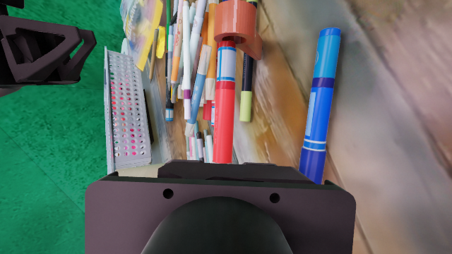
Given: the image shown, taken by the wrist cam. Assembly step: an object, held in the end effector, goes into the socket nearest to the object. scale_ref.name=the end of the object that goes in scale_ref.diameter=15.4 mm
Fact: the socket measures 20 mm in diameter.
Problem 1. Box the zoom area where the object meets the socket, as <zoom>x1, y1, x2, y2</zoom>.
<zoom>180, 10, 280, 110</zoom>
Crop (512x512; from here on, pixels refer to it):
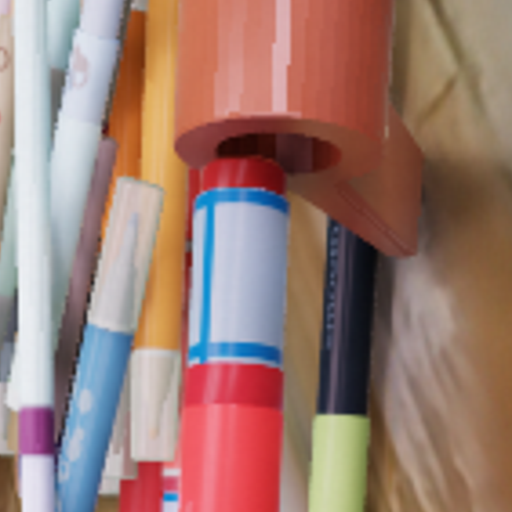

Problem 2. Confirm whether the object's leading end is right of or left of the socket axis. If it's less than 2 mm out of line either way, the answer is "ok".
left

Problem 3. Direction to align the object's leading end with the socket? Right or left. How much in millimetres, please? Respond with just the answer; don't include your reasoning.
right, 5.4 mm

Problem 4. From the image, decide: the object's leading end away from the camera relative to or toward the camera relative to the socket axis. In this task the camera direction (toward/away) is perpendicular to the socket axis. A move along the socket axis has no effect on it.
away

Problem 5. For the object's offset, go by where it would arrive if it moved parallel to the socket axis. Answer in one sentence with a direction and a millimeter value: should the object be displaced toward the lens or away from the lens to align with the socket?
It should be displaced 5.5 mm toward the lens.

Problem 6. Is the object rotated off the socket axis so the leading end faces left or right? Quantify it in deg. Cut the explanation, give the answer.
left, 0.4 degrees

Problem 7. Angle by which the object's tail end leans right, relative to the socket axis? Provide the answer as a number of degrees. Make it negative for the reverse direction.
+0.4
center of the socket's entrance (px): (278, 154)
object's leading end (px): (243, 169)
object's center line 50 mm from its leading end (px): (230, 474)
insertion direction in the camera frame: [0.05, -0.99, -0.11]
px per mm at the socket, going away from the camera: 2.1
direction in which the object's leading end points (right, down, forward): [0.04, -1.00, -0.04]
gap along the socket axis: 0.7 mm
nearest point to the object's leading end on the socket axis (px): (278, 159)
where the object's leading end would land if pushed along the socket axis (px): (244, 164)
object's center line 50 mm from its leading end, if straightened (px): (228, 475)
